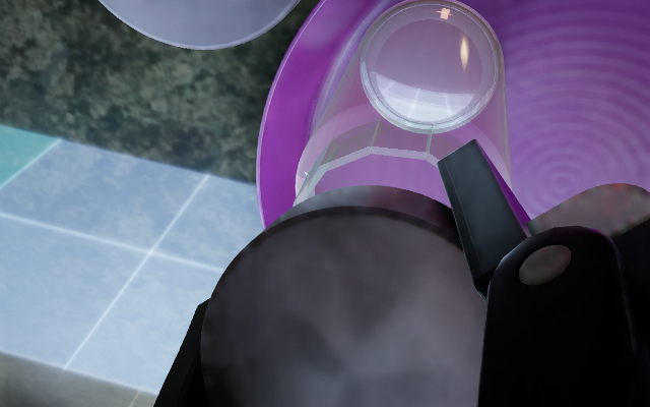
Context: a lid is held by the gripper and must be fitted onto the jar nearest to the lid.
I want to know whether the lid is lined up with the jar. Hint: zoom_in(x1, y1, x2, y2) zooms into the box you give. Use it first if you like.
zoom_in(170, 17, 560, 407)
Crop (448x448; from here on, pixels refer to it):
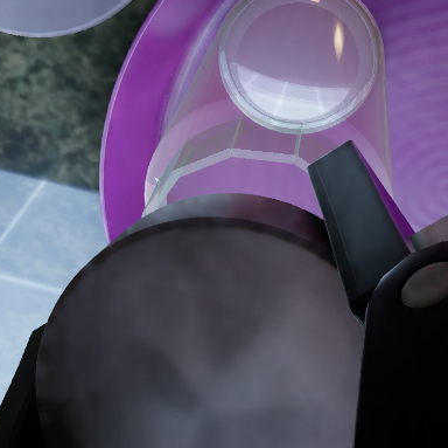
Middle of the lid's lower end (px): [233, 355]
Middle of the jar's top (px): [253, 255]
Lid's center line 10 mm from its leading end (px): [222, 389]
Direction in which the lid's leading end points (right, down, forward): [0.20, -0.21, 0.96]
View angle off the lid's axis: 23.9 degrees
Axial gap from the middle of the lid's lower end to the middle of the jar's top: 22.8 mm
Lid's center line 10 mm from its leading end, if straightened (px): [221, 412]
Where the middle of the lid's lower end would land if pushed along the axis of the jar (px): [254, 255]
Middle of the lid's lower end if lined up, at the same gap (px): [232, 354]
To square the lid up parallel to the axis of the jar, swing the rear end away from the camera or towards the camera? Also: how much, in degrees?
19.3 degrees away
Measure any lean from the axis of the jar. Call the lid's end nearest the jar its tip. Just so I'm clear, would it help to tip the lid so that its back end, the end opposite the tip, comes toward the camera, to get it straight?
No
